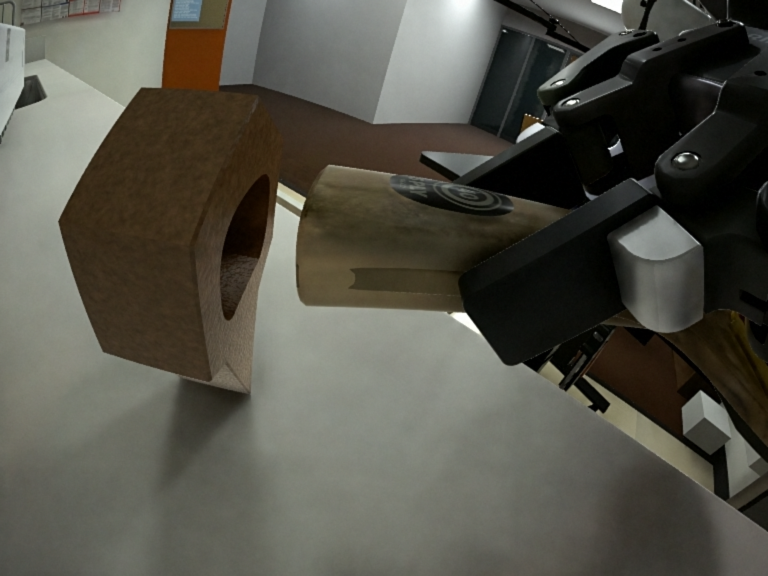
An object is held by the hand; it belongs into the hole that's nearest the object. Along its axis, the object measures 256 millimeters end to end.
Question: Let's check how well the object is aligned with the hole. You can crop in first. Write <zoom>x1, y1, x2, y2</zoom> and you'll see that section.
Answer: <zoom>170, 60, 560, 450</zoom>
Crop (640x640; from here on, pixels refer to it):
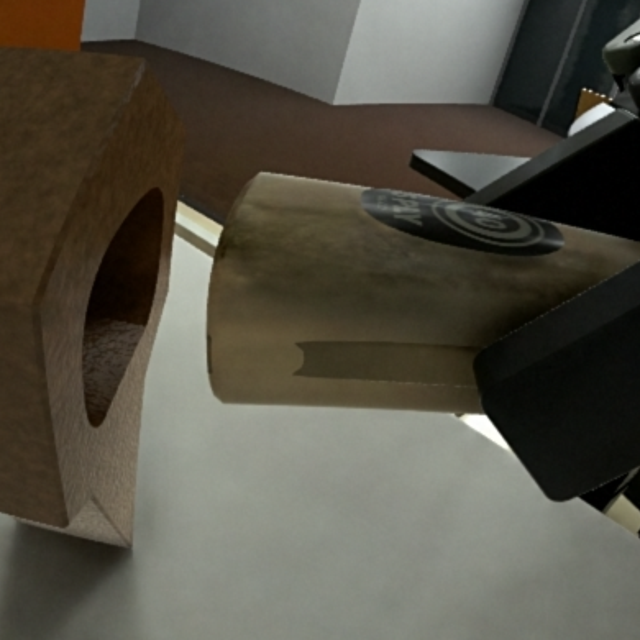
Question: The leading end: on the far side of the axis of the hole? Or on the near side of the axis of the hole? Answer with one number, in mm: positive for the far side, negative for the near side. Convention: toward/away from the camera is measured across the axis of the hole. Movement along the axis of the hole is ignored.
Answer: -1.0
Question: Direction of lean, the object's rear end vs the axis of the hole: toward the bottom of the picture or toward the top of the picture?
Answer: Up
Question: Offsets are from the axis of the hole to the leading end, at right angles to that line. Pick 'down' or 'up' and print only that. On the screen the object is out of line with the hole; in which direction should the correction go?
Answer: down
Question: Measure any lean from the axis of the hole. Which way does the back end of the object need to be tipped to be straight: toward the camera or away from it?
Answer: The back end needs to be tipped away from the camera.
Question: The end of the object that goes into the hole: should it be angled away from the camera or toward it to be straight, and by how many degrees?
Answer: Toward the camera, 7°
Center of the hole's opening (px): (128, 295)
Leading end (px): (231, 275)
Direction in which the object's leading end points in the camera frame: [-0.99, -0.12, -0.04]
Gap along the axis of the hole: 13.5 mm
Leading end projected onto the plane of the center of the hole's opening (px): (133, 257)
